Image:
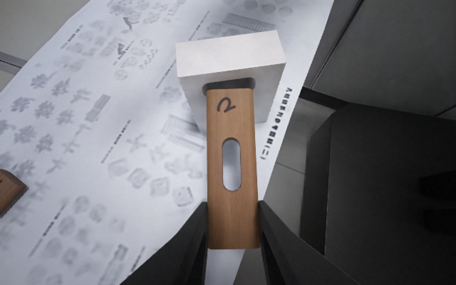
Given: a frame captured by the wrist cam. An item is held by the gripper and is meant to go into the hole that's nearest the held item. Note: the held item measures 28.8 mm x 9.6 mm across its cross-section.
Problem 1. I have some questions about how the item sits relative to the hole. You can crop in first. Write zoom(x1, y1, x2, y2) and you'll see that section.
zoom(70, 0, 350, 280)
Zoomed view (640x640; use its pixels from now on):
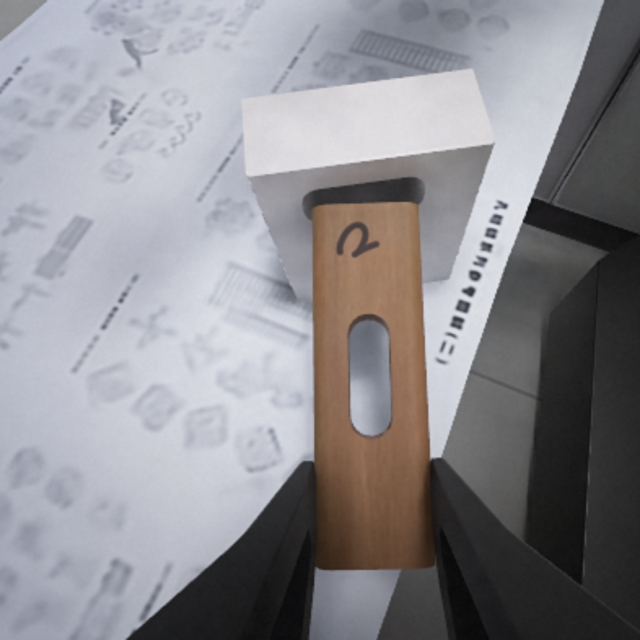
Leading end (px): (365, 210)
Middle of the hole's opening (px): (363, 200)
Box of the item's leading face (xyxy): [311, 201, 418, 218]
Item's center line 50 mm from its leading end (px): (370, 397)
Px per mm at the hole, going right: 3.7
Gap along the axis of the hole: 0.35 cm
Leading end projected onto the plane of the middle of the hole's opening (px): (363, 200)
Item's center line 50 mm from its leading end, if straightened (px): (396, 390)
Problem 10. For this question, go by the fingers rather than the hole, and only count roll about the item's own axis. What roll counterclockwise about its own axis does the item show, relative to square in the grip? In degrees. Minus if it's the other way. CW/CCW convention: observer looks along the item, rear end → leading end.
0
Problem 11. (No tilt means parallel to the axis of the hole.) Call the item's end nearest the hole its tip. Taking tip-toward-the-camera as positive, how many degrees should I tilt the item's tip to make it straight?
-12 degrees
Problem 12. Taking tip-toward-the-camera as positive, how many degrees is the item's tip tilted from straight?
12 degrees
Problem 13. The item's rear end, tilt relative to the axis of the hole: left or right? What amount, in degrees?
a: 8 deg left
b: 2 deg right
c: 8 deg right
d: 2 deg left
a
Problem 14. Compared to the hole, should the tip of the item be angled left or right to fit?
Left.
